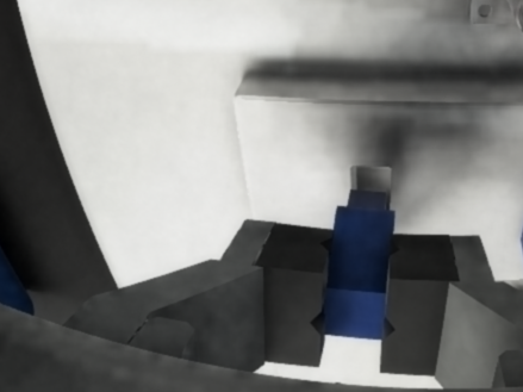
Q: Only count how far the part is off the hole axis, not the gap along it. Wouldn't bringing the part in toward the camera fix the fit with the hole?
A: Yes

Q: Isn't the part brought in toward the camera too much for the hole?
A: No

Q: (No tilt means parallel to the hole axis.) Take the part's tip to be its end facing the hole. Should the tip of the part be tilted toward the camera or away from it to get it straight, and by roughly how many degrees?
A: Toward the camera, 16°

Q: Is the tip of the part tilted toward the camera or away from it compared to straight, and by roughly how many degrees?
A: Away from the camera, 16°

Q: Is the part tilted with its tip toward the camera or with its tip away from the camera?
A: It's tilted 16° with its tip away from the camera.

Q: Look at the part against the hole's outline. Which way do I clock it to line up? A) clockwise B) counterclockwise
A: B

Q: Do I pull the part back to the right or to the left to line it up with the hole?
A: right

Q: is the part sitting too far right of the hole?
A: no
